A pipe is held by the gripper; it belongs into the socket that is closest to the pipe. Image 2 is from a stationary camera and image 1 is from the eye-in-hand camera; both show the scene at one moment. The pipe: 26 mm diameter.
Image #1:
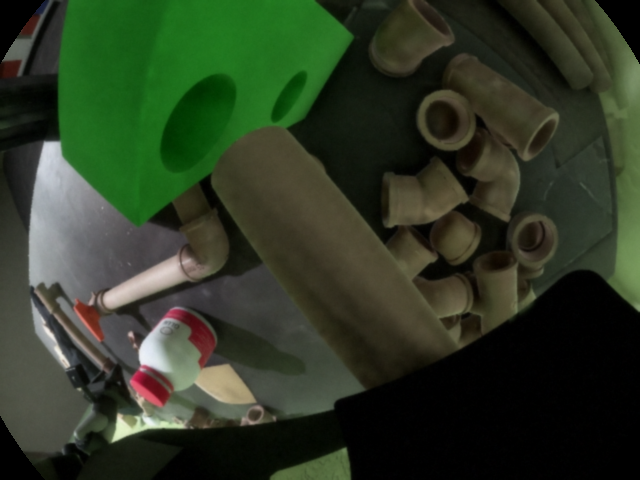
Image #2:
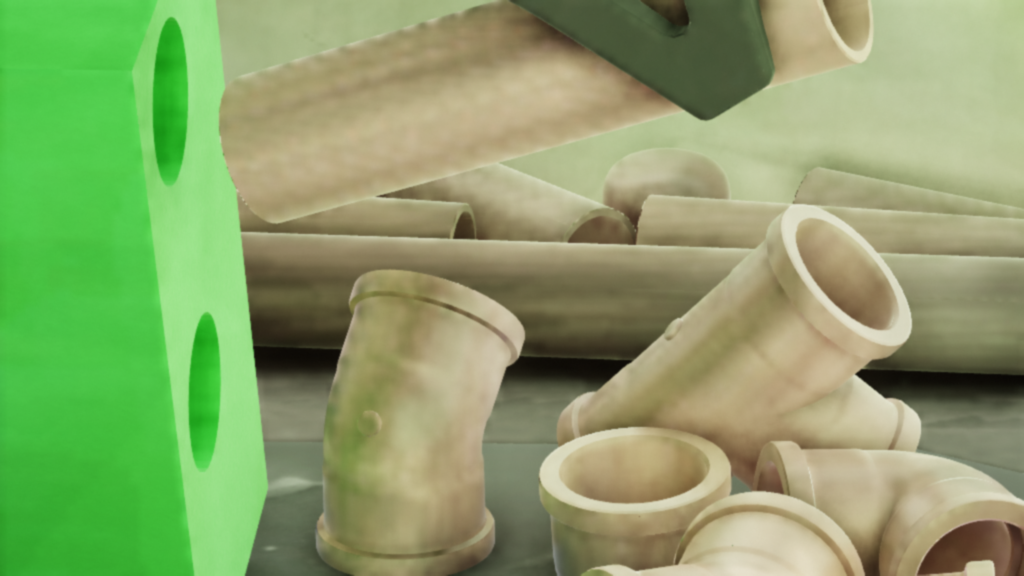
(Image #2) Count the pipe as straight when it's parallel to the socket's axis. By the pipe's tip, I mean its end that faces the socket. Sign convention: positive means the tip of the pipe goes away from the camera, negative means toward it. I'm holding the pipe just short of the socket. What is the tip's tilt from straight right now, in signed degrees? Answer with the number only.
18
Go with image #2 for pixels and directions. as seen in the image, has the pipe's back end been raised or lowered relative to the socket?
it's been raised.
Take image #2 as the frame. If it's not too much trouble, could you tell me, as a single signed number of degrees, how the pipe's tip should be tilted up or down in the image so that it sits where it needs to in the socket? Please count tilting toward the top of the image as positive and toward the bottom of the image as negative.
+15°
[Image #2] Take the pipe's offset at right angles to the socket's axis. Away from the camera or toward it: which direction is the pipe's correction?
Away from the camera.
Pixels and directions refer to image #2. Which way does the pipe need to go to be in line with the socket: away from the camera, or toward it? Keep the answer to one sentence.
It needs to go away from the camera.
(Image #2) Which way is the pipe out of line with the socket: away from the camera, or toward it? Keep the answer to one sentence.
It is out of line toward the camera.
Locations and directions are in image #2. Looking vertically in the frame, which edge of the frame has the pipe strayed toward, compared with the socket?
The bottom edge
